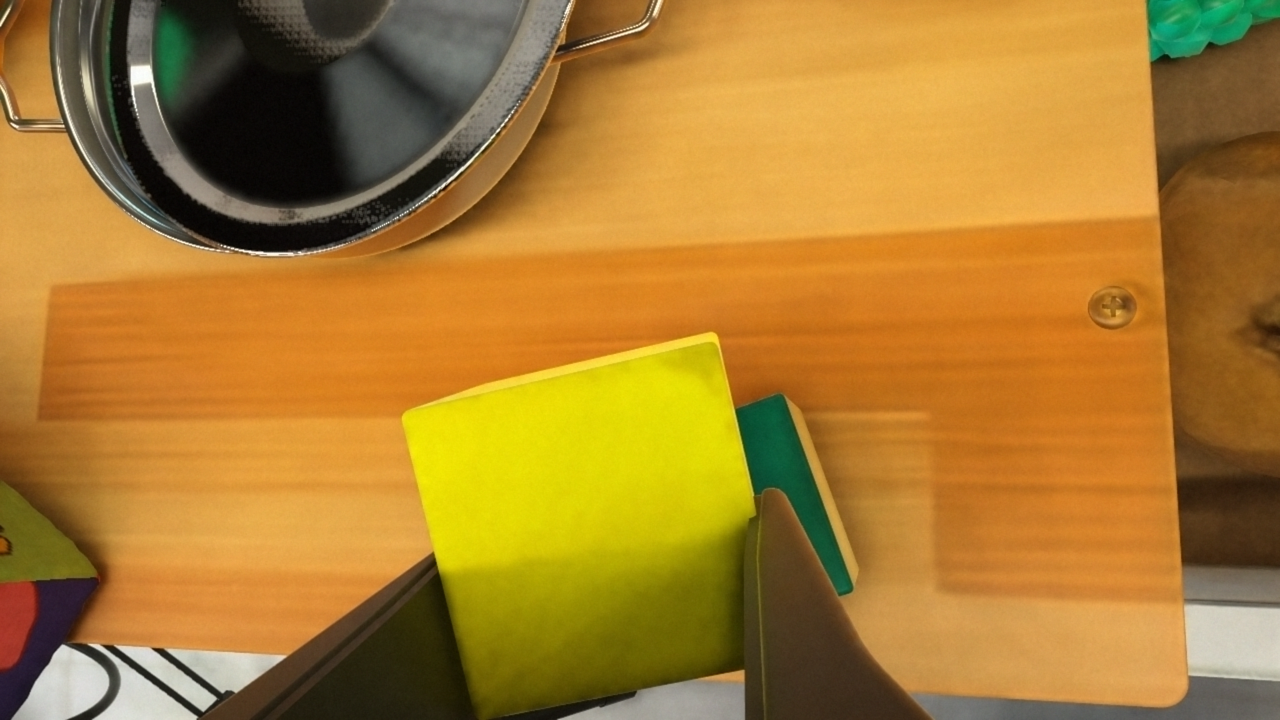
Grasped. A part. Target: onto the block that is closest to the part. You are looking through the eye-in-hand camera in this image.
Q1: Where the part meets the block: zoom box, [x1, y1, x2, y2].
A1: [420, 30, 1110, 720]
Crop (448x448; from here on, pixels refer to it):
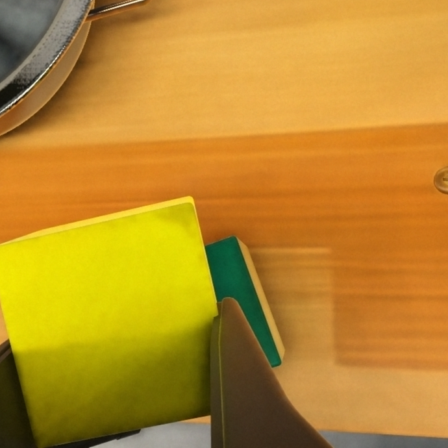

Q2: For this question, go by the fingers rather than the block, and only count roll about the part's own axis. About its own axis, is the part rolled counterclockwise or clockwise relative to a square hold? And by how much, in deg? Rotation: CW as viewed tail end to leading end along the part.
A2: Counterclockwise, 1°

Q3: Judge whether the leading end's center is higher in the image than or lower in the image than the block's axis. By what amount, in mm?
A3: Higher, 6 mm
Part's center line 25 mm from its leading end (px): (115, 322)

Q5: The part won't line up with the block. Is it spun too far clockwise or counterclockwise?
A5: It's spun 7° too far clockwise.

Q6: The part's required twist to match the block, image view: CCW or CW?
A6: CCW

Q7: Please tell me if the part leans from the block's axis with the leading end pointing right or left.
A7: Left

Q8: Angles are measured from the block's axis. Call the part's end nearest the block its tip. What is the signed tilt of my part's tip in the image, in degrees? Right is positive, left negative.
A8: -10°
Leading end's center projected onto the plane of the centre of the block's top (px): (159, 290)
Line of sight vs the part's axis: 12°
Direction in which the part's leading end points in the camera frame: [0.08, -0.06, 0.99]

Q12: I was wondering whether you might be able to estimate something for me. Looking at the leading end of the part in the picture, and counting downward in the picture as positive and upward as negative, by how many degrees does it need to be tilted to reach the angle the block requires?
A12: +11°

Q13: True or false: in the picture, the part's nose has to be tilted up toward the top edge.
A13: False
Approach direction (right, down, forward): [0.26, 0.13, 0.96]
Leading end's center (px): (132, 289)
